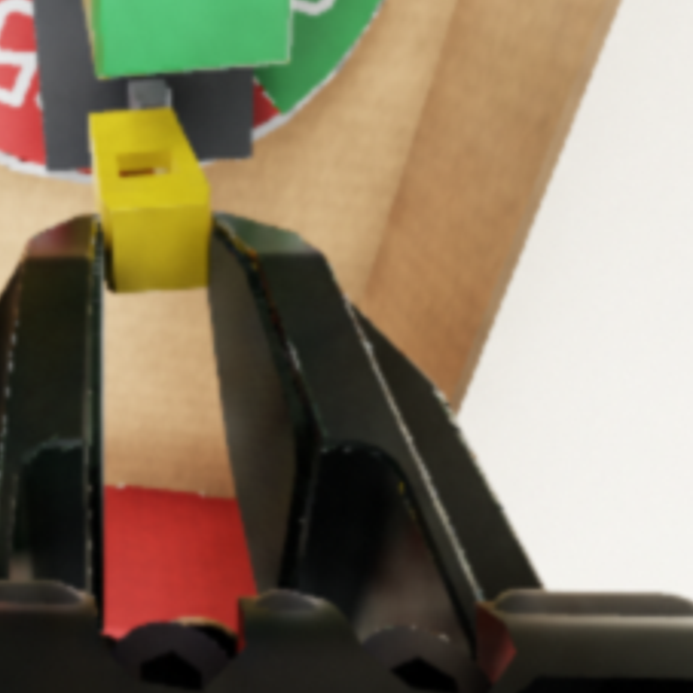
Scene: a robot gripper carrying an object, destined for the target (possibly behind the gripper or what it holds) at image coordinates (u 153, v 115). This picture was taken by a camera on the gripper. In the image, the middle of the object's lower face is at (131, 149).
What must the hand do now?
Move the object 5.3 mm right and 3.5 mm closer to the camera. Then slide it straight on.
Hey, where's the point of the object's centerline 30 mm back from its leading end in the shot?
(152, 221)
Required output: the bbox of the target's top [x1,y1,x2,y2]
[136, 98, 170, 132]
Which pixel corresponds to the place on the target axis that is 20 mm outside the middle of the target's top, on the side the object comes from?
(168, 155)
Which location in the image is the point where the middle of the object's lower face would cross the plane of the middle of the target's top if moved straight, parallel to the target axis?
(130, 142)
